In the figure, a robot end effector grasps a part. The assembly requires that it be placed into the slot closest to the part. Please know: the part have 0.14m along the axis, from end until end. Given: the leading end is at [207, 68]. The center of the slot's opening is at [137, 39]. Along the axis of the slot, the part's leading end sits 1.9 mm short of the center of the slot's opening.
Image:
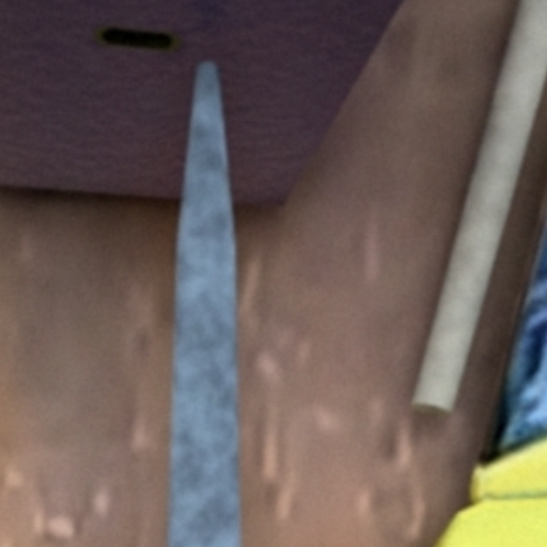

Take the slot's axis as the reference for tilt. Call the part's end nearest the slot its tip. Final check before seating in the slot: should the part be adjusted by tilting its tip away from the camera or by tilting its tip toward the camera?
It should be adjusted by tilting its tip 3° toward the camera.
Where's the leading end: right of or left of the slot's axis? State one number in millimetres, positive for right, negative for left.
+5.6
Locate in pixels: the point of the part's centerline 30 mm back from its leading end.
[204, 482]
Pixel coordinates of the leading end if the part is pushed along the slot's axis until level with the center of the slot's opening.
[207, 38]
